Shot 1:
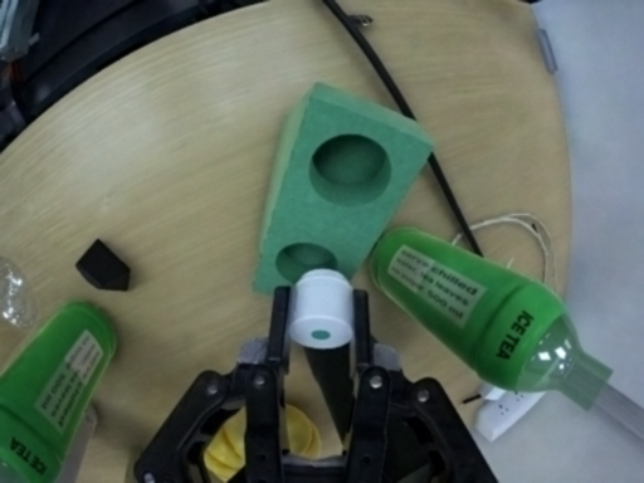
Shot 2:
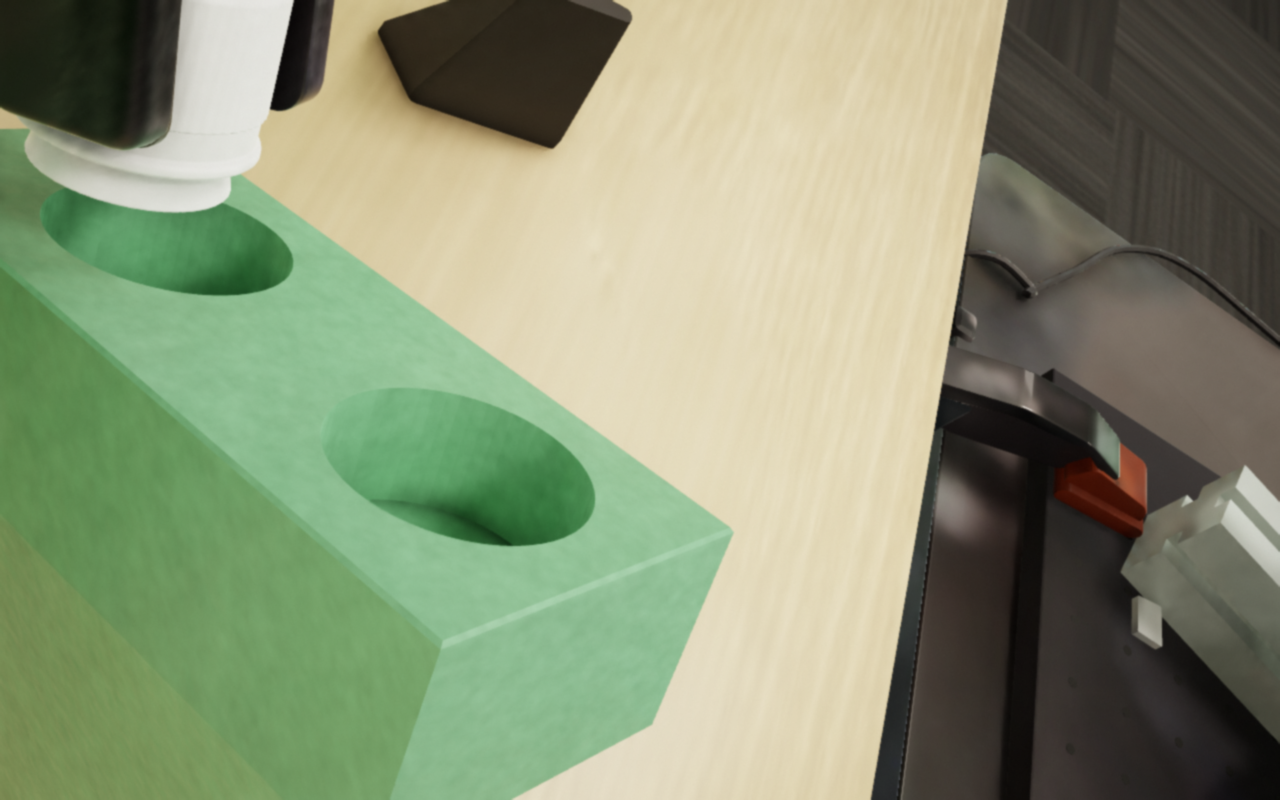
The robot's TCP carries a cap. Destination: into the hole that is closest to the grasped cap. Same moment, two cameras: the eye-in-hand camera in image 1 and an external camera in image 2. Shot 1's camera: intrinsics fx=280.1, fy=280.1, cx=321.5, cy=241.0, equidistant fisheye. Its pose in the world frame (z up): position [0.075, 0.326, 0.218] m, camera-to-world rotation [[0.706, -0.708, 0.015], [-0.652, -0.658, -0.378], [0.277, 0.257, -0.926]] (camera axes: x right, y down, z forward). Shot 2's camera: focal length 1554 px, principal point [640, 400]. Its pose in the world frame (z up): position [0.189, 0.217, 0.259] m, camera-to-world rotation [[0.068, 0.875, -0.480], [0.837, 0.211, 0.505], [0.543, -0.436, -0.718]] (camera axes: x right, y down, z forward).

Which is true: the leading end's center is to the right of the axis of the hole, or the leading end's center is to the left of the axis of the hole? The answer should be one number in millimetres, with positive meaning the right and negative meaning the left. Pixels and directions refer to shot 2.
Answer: -7

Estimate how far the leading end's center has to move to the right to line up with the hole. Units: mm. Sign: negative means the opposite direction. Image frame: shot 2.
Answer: 7

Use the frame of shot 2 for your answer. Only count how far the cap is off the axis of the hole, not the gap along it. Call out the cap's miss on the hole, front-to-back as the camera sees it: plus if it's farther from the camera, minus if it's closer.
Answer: -7 mm

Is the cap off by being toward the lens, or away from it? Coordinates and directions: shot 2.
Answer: Toward the lens, 7 mm.

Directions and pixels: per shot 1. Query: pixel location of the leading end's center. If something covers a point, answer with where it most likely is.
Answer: [323, 285]

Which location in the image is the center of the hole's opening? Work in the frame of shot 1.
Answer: [306, 266]

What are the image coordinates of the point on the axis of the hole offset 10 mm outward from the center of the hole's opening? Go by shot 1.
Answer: [304, 280]

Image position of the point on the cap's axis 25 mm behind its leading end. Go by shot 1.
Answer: [321, 327]

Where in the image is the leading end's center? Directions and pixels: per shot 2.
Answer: [129, 167]

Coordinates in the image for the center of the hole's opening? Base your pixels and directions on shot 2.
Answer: [170, 235]

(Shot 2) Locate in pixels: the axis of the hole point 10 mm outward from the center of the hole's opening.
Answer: [184, 169]

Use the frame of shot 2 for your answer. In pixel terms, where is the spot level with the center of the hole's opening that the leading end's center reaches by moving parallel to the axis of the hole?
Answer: [114, 246]

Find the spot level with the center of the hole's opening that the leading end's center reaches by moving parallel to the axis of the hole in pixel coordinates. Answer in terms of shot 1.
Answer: [324, 269]

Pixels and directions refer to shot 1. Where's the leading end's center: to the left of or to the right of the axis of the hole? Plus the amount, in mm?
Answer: right, 10 mm
